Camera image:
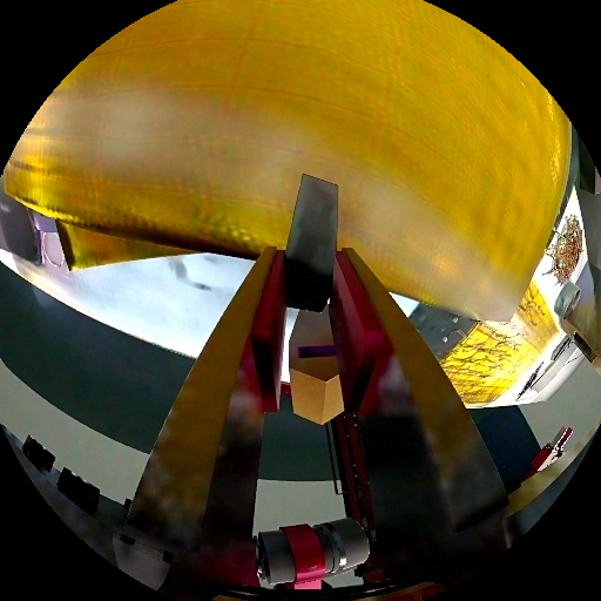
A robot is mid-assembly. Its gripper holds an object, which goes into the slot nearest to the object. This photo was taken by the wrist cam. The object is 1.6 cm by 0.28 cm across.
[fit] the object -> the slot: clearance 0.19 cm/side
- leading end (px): (308, 310)
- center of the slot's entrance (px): (321, 351)
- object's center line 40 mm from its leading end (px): (316, 187)
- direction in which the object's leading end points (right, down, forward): [-0.04, 0.87, 0.50]
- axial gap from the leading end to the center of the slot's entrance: 28.7 mm
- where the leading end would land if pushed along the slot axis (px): (308, 365)

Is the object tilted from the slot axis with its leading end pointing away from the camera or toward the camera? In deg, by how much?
toward, 5 degrees

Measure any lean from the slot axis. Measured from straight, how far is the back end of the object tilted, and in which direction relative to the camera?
5°, away from the camera

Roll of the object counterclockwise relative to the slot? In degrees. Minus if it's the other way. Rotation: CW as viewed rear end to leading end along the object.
-1

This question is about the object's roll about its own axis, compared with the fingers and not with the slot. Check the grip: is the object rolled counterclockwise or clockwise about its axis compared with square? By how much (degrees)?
counterclockwise, 1 degree

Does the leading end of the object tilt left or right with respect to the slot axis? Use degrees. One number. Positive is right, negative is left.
-4

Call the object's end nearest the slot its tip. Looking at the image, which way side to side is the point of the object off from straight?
Left

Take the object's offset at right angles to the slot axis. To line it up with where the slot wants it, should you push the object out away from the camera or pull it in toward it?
Push out
